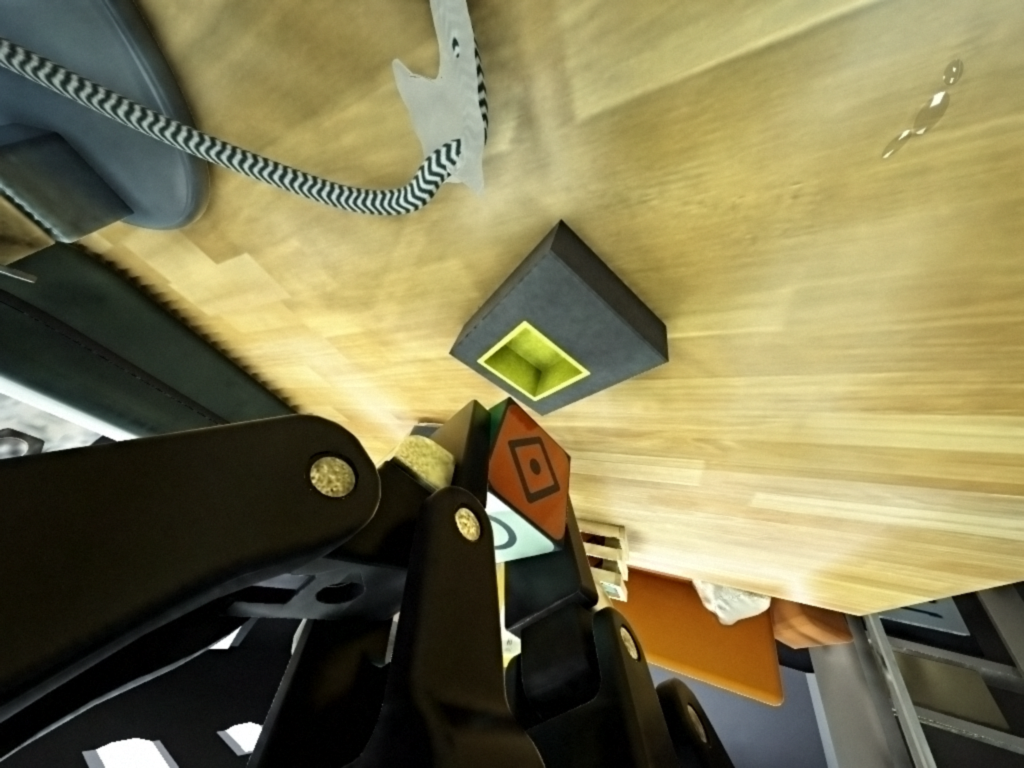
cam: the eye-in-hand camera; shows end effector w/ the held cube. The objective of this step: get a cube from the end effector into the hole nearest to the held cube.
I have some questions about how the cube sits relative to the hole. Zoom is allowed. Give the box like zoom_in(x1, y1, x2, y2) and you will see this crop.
zoom_in(320, 240, 720, 640)
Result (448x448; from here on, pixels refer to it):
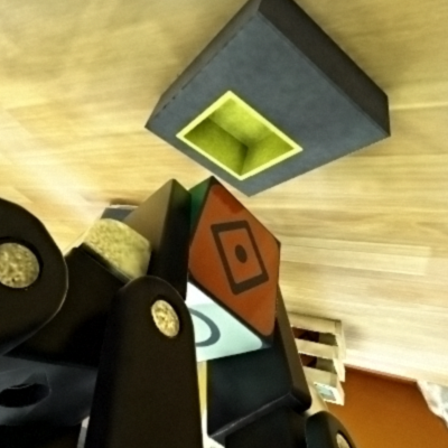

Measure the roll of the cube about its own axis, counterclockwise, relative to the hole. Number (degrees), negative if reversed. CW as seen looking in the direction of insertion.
-6

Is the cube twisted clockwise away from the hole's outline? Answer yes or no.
Yes

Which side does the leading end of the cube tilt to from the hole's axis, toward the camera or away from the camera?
away

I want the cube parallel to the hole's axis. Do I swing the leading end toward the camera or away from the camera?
toward

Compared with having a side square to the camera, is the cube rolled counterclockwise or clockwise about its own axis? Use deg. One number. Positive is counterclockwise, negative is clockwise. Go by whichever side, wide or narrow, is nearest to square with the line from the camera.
-36

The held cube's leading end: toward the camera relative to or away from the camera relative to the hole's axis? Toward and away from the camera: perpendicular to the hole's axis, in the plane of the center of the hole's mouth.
toward

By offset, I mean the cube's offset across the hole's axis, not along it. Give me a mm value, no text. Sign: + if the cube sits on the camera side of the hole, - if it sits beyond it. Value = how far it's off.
10.4
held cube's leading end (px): (210, 229)
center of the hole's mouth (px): (236, 142)
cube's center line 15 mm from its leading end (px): (197, 272)
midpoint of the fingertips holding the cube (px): (203, 248)
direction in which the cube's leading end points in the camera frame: [0.21, -0.58, 0.79]
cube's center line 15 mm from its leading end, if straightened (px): (195, 279)
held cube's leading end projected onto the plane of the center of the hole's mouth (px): (241, 125)
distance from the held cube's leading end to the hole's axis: 10.4 mm
